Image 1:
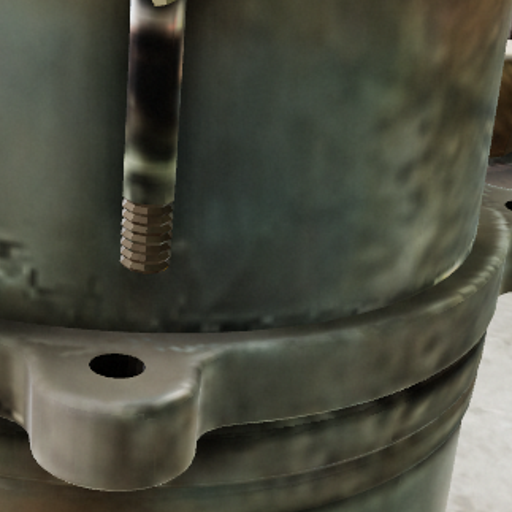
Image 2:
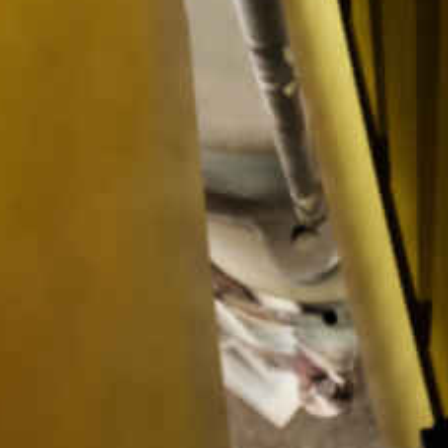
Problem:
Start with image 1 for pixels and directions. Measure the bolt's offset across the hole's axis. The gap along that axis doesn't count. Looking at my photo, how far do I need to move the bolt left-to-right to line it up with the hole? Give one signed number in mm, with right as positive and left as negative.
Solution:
-2 mm
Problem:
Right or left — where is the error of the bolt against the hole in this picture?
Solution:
Right
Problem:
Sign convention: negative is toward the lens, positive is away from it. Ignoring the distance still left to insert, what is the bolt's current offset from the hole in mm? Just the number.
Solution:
2
